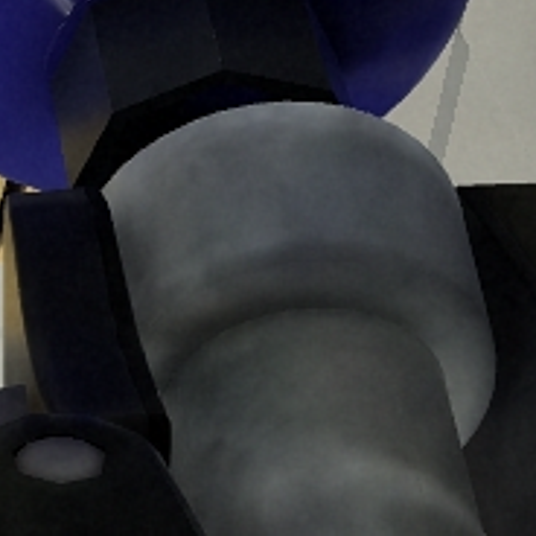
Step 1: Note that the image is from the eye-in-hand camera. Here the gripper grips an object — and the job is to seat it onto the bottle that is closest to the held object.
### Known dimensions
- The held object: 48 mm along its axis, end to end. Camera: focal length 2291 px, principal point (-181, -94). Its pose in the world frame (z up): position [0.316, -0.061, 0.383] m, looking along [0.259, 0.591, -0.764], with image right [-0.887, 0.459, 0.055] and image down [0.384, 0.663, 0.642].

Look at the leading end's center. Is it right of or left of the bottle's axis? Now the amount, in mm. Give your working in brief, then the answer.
Leading end at (267, 244), bottle at (220, 176)
Gap along the axis ≈ 7.3 mm
Pushed straight on, it lands at (247, 171)
Its miss has a component of 27.9 px right
Scale that way ≈ 13.33 px/mm
Offset = 27.9 / 13.33 = 2.1 mm
Answer: right, 2.1 mm
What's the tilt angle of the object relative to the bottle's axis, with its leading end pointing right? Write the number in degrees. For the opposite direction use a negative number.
1
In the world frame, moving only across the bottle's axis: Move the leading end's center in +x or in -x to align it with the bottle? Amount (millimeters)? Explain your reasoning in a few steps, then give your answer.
Move right ≈ -2.1 mm, along [-0.98, 0.19, 0.00]
Move away from the camera ≈ -0.1 mm, along [0.19, 0.98, 0.00]
x: -2.1 × -0.98 + -0.1 × 0.19 = 2.0 mm
Answer: +x, 2.0 mm
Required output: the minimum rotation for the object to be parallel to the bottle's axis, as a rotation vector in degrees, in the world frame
[-5, 0, 0]
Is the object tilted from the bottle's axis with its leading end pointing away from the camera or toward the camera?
away
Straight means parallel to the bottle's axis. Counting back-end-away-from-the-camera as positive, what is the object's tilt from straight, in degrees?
-5 degrees
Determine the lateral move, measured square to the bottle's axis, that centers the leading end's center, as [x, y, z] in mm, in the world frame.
[2.0, -0.5, 0.0]
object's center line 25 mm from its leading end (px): (336, 514)
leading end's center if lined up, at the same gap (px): (239, 250)
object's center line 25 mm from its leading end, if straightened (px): (346, 535)
